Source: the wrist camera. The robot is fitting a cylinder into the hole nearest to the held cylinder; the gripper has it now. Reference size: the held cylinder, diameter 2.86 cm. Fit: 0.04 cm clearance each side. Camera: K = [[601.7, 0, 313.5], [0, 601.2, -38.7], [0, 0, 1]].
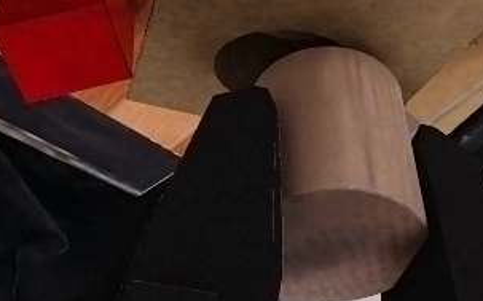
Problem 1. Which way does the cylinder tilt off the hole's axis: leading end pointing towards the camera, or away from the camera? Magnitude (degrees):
away, 16°
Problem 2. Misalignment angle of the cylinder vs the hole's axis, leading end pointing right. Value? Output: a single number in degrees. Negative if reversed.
-3
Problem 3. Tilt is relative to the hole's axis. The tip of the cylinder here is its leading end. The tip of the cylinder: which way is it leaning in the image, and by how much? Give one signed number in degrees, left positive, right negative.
3°
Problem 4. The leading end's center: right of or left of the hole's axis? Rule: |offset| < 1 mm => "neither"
right
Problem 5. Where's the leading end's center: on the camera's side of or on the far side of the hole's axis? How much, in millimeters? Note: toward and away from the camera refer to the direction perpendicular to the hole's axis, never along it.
camera's side, 0.6 mm
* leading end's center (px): (326, 103)
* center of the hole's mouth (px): (287, 73)
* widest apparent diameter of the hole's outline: 149 px
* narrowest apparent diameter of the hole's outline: 78 px
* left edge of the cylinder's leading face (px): (250, 101)
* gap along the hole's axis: 6.5 mm
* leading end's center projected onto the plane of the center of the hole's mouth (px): (327, 73)
